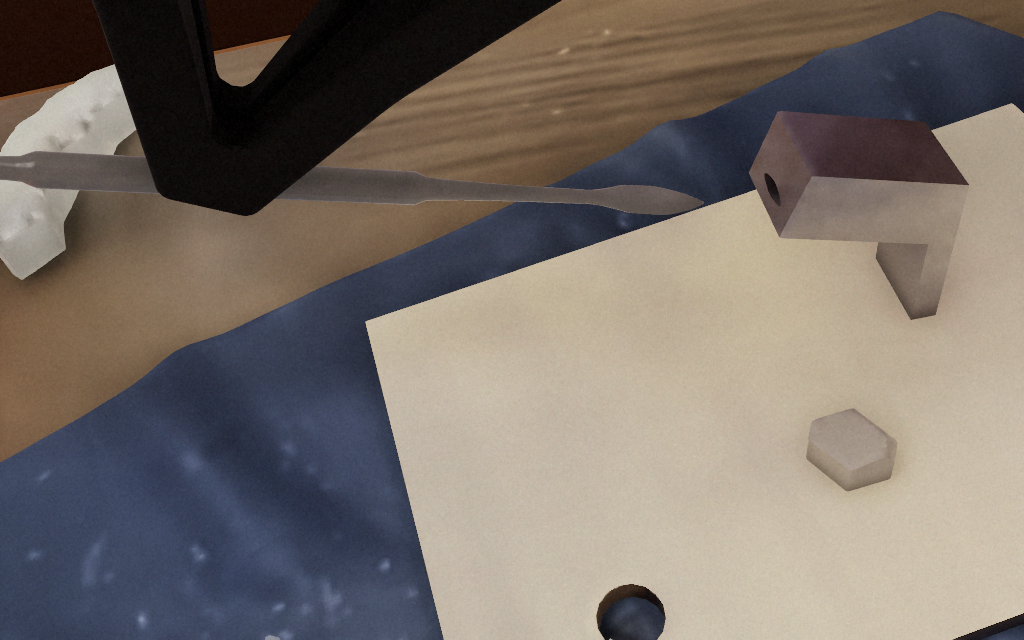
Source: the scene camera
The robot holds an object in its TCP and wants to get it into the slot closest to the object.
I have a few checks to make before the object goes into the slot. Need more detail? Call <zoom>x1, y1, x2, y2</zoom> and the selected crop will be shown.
<zoom>550, 60, 870, 380</zoom>
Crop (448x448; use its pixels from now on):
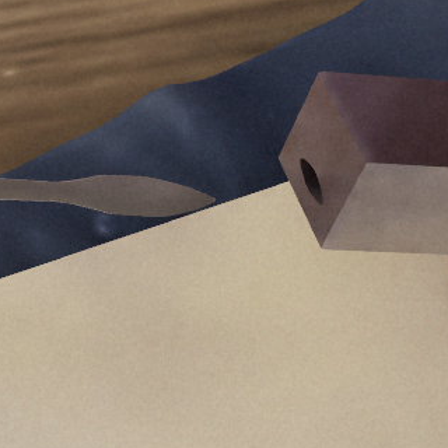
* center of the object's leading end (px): (215, 199)
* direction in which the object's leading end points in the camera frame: [0.97, 0.01, 0.24]
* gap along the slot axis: 8 mm
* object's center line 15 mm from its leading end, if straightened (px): (100, 193)
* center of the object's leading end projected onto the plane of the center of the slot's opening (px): (274, 202)
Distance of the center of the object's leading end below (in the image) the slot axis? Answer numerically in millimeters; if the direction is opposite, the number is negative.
3
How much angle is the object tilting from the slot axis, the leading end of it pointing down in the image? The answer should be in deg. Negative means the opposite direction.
0
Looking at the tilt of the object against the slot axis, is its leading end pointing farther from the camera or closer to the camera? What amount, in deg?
1 degree farther
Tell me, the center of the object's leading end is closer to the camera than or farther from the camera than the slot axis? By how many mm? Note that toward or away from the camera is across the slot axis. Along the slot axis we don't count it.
9 mm farther
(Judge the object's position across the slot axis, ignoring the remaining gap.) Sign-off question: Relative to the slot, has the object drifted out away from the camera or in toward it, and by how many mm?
Out away from the camera, 9 mm
